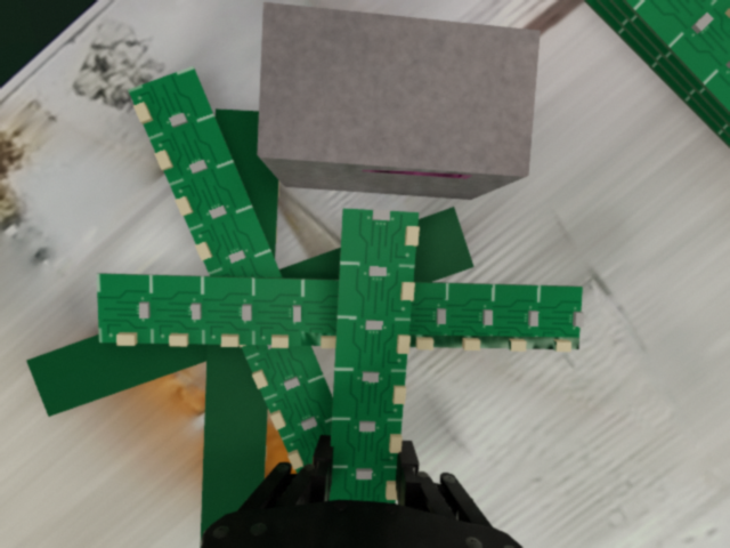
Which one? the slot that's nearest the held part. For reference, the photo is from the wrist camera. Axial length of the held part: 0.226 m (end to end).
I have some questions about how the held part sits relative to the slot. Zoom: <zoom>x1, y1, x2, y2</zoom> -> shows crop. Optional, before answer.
<zoom>140, 60, 570, 490</zoom>
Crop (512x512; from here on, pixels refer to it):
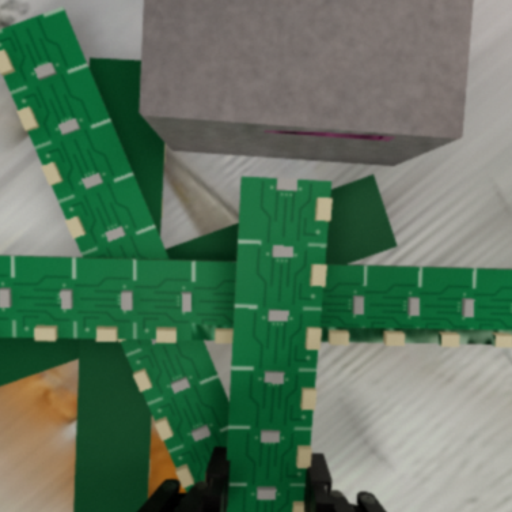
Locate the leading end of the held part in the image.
[286, 178]
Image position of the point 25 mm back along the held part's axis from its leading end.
[282, 252]
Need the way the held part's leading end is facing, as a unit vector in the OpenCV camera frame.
[0.06, -0.99, -0.13]
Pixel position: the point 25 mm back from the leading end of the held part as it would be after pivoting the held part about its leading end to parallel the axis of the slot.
[282, 252]
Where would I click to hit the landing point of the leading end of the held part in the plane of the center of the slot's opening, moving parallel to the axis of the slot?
[288, 143]
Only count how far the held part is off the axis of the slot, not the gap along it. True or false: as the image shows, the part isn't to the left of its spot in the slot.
False
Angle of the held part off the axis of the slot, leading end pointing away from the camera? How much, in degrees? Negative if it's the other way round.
-4
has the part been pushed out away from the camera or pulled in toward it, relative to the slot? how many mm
pushed out away from the camera, 14.7 mm
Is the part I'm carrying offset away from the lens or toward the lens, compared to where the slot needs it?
It's offset away from the lens.
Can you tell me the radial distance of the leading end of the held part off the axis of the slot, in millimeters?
19.2
